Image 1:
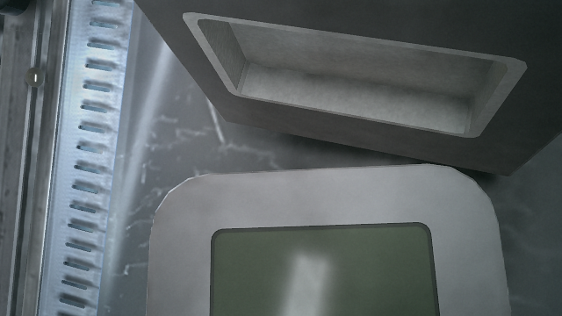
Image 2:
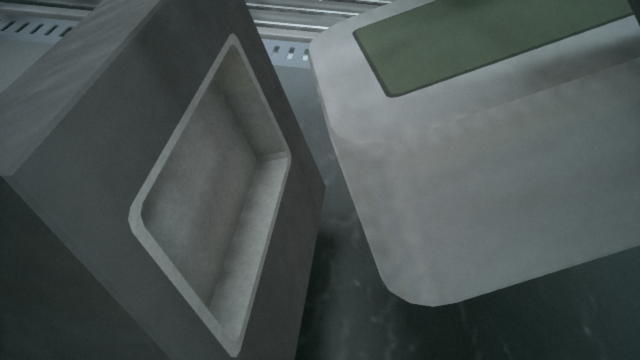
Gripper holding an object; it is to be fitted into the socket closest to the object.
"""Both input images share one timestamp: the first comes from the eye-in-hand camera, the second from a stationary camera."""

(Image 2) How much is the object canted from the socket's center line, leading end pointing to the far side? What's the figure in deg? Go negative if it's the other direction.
-14

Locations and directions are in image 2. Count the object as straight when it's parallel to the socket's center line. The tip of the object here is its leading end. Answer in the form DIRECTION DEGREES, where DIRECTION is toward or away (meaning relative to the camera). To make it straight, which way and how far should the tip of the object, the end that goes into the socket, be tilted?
away 14

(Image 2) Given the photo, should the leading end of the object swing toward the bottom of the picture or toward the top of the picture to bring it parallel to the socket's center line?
up

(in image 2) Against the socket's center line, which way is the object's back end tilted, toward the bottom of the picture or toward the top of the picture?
up

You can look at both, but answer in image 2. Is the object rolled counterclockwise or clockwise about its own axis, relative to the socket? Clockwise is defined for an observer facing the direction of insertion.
clockwise
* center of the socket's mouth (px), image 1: [343, 82]
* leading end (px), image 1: [317, 187]
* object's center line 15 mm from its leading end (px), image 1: [320, 245]
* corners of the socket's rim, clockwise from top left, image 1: [193, 16], [512, 62], [466, 135], [238, 94]
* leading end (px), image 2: [341, 158]
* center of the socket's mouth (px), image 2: [234, 178]
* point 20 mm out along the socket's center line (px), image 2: [302, 165]
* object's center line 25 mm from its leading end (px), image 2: [435, 126]
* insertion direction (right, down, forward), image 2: [-0.94, 0.17, 0.31]
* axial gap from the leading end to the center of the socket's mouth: 30.7 mm
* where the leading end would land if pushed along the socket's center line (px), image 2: [235, 178]
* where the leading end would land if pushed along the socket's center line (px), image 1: [343, 82]
